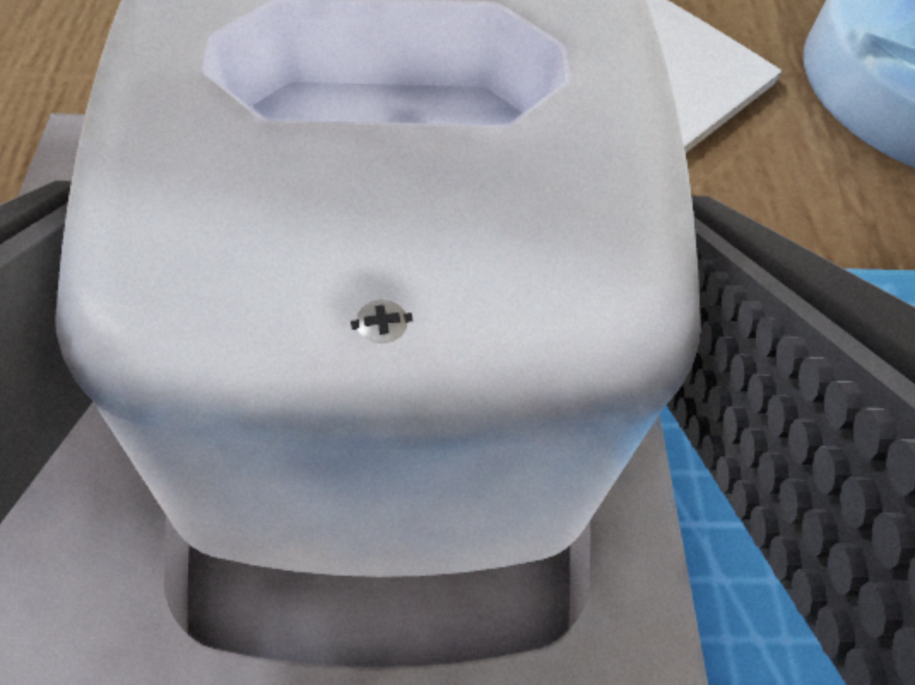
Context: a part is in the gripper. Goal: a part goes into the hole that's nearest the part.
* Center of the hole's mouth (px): [382, 391]
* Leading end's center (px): [385, 306]
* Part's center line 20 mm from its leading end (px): [386, 221]
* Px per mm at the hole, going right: 6.4
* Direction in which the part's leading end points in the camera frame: [-0.04, 0.58, 0.82]
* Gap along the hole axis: 15.0 mm
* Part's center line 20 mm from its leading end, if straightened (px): [384, 214]
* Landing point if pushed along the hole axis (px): [385, 362]
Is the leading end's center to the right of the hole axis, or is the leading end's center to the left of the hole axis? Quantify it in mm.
Right, 0.5 mm
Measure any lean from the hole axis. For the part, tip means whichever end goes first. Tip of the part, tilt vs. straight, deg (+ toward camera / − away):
-4°
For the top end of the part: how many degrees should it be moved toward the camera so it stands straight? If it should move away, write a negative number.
-4°
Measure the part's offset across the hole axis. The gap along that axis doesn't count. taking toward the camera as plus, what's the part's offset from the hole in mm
-5.4 mm
